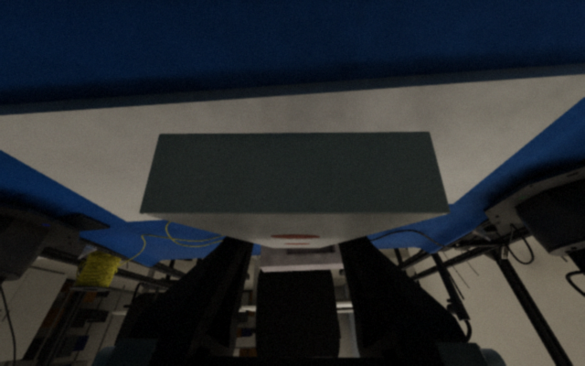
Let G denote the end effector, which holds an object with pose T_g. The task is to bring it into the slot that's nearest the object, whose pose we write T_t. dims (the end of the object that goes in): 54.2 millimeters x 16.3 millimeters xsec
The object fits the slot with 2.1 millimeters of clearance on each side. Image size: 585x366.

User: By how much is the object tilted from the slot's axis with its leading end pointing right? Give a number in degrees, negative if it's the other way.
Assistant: -2
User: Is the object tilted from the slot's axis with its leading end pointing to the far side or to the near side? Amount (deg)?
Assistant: far side, 15°
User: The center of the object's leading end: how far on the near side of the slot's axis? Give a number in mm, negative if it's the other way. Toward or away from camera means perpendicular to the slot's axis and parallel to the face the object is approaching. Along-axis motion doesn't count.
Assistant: -3
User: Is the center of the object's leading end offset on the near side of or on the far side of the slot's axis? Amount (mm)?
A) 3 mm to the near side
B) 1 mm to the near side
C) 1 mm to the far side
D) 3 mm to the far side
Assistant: D
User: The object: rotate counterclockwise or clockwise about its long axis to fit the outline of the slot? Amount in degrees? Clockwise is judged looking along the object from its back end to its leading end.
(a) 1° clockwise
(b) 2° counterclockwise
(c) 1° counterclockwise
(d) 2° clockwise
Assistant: b
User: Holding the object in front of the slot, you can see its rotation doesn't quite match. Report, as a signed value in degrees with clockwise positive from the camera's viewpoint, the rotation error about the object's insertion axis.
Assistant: +2 degrees
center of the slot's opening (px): (310, 244)
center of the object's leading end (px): (296, 241)
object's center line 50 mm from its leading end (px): (296, 237)
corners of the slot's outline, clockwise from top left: (285, 237), (333, 235), (335, 252), (285, 254)
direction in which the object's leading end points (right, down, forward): [0.02, 0.33, 0.94]
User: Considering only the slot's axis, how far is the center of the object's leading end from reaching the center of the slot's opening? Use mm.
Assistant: Unclear at this size: roughly 0 to 21 mm. A closer look would help.
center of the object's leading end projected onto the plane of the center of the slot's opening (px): (296, 242)
